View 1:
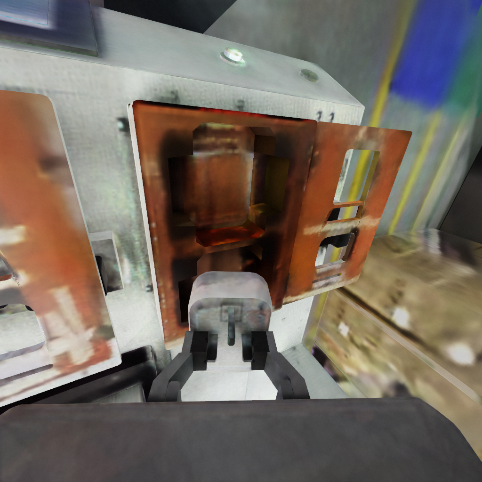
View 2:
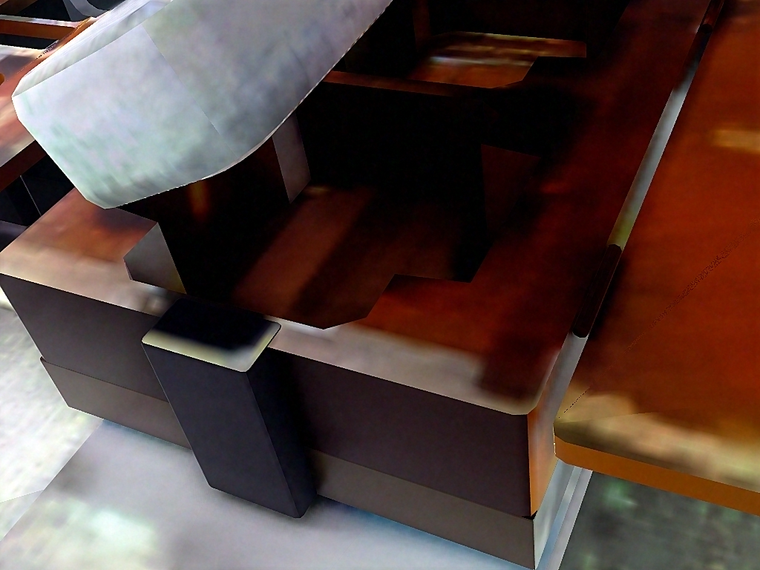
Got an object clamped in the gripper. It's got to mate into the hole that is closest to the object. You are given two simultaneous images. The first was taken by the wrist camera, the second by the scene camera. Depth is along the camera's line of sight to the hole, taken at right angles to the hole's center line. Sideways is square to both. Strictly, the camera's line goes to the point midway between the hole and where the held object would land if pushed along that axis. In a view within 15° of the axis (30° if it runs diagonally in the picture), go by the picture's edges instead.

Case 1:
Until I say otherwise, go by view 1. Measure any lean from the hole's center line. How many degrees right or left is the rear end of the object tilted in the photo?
22° left.
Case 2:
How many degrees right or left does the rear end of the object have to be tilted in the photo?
22° right.
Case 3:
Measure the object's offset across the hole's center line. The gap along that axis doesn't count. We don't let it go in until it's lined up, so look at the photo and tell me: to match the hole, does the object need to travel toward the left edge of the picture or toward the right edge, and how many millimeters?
Toward the right edge, 10.2 mm
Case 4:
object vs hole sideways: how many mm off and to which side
10.2 mm, left
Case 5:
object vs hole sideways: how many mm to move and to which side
10.2 mm, right
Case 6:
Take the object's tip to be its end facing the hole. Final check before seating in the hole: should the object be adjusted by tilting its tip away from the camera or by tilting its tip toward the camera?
It should be adjusted by tilting its tip 11° toward the camera.
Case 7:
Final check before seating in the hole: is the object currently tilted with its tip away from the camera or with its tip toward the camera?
It is tilted with its tip 11° away from the camera.
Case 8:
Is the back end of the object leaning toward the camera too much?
Yes
